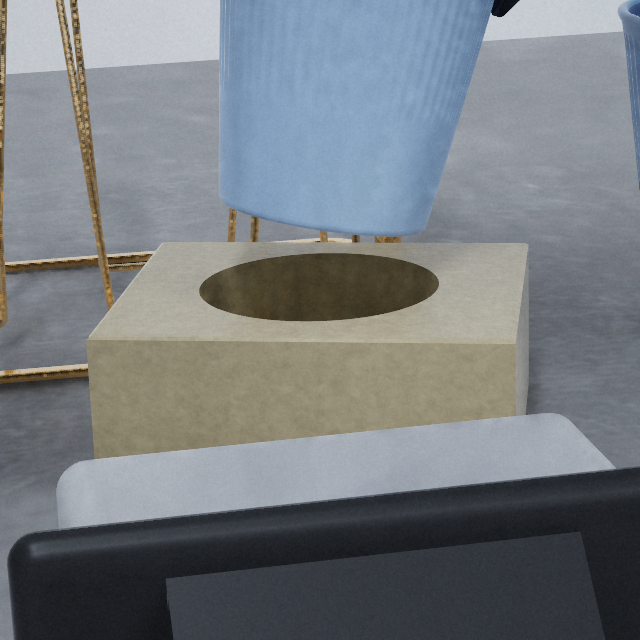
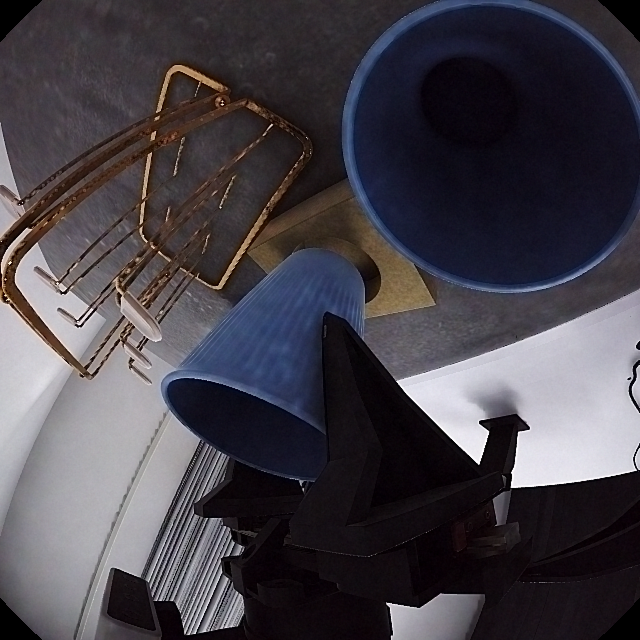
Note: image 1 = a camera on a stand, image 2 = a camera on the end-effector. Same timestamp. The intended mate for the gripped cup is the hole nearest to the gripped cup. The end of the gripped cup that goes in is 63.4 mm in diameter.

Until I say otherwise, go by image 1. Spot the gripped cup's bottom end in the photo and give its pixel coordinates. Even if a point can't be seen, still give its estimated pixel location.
(321, 215)

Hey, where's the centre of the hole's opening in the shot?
(319, 285)

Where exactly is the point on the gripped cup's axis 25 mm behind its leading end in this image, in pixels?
(335, 123)

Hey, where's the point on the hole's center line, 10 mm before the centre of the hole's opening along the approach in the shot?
(317, 249)

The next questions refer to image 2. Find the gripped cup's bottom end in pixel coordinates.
(321, 286)

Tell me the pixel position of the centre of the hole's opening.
(334, 275)

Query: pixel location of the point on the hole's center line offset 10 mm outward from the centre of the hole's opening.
(330, 285)

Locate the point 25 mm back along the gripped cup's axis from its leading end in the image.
(309, 311)

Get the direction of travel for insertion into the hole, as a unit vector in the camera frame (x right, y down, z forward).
[0.33, -0.77, 0.55]

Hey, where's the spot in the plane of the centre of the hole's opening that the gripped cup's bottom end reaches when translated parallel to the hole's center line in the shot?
(329, 268)

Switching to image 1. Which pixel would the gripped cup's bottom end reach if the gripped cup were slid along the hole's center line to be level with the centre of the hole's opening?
(324, 278)

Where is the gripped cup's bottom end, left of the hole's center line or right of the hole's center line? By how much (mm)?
1.4 mm right

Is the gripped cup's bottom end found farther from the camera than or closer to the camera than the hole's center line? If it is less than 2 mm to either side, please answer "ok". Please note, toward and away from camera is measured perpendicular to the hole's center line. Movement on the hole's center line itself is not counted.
Farther

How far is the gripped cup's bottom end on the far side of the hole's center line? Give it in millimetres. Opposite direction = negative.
6.4

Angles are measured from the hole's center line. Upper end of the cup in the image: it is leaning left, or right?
right

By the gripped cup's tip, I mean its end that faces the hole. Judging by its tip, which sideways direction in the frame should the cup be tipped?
Right

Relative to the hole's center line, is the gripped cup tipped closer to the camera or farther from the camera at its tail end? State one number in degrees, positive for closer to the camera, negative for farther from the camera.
-6

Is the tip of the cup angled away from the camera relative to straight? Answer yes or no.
no

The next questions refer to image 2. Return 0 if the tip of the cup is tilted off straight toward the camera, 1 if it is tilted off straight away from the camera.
1

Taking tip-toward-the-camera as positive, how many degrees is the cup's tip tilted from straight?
-12 degrees
